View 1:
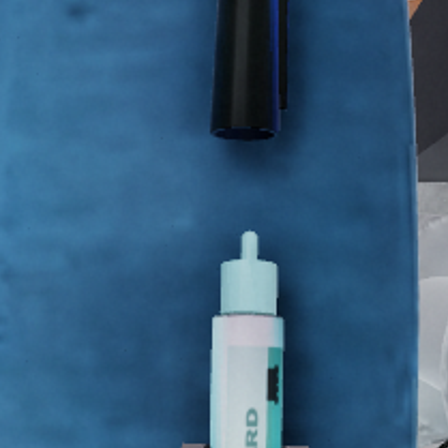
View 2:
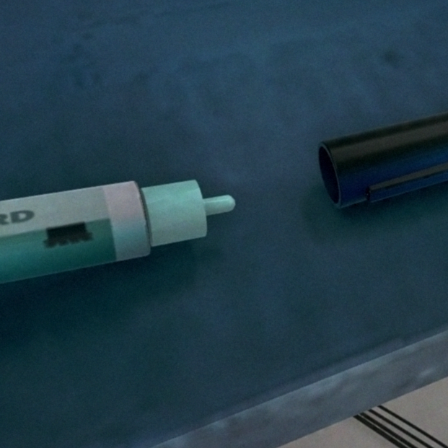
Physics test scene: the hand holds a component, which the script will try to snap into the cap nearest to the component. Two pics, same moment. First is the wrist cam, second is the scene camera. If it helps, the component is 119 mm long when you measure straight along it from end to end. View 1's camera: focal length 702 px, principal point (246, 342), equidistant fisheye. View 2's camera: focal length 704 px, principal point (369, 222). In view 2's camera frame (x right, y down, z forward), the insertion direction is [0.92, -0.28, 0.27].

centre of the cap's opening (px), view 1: (244, 134)
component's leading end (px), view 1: (250, 231)
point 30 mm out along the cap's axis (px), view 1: (241, 262)
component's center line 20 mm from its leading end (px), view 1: (248, 318)
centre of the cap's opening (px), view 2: (328, 175)
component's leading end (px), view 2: (234, 201)
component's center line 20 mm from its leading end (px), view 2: (142, 218)
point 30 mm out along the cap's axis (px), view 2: (202, 210)
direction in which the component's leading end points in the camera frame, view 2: [0.91, -0.18, 0.38]
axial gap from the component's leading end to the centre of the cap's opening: 22.8 mm
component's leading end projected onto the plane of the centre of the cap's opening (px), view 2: (331, 175)
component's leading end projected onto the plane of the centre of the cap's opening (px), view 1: (252, 133)

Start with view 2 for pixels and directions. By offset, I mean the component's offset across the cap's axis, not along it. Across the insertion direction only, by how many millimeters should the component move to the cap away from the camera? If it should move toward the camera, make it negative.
+2.4 mm

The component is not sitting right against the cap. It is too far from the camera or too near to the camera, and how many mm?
Too near to the camera, by 2.4 mm.

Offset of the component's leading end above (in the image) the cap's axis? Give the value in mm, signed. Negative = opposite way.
-0.2

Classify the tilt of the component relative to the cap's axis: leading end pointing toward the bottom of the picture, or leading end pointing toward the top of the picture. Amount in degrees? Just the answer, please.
6 deg down

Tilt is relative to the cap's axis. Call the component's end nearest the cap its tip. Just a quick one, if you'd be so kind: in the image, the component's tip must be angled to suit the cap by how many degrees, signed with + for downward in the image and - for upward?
-6°

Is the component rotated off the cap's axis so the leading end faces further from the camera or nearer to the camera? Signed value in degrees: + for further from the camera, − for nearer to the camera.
7

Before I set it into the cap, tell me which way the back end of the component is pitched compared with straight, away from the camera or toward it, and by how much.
Toward the camera by 7°

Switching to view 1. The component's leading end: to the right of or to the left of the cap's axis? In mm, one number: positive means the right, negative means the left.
1.7

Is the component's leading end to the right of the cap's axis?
yes
